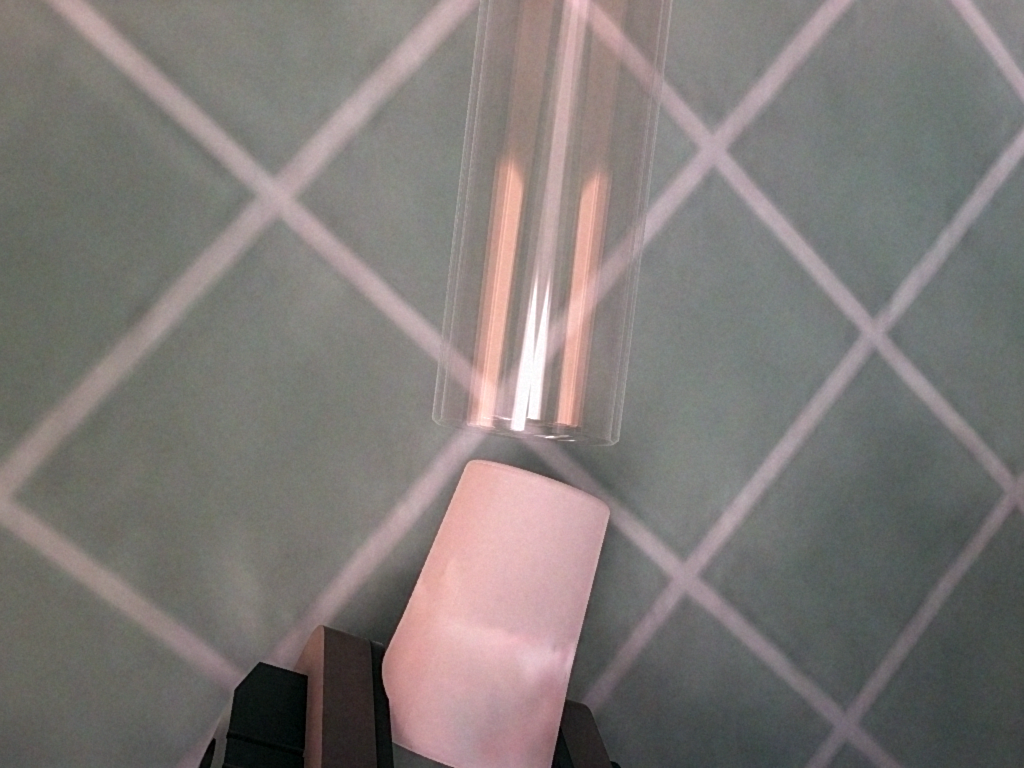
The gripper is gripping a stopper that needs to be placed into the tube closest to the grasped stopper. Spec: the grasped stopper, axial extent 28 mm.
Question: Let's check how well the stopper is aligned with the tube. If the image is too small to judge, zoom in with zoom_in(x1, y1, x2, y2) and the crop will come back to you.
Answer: zoom_in(330, 228, 870, 768)
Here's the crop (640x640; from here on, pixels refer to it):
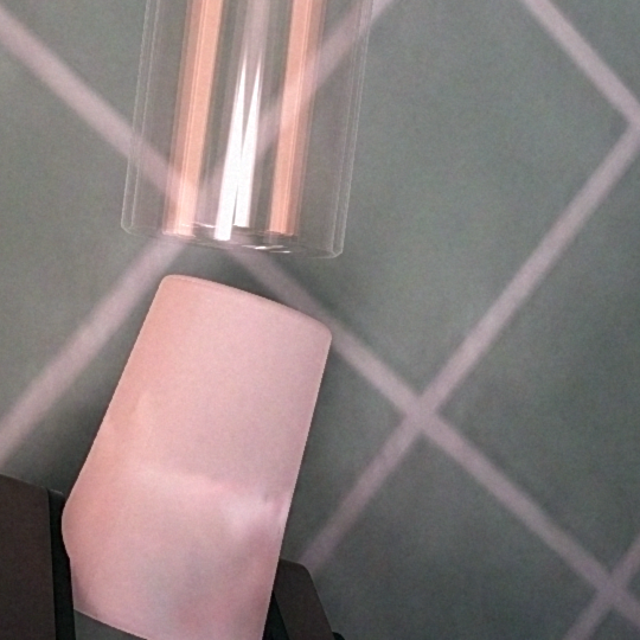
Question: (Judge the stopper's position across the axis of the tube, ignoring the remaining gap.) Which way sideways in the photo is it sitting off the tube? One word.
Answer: right
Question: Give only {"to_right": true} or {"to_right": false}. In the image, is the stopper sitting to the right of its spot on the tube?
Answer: {"to_right": true}
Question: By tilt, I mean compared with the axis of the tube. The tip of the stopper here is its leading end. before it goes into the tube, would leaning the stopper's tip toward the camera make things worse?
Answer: no
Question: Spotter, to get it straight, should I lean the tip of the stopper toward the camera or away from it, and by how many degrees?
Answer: Toward the camera, 14°
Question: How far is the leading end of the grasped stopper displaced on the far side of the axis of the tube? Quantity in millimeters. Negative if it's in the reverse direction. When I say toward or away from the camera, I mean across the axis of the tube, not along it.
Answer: 0
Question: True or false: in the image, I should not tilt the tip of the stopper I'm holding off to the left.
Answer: False
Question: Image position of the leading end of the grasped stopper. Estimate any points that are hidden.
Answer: (248, 302)
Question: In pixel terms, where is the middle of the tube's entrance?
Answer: (231, 240)
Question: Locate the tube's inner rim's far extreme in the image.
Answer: (232, 233)
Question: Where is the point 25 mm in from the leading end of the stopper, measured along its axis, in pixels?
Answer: (155, 581)
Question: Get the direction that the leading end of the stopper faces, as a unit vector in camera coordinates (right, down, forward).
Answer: [0.32, -0.93, 0.20]
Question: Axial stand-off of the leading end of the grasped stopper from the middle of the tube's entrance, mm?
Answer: 5 mm
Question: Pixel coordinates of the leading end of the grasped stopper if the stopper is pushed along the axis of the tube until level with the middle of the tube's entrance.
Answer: (255, 243)
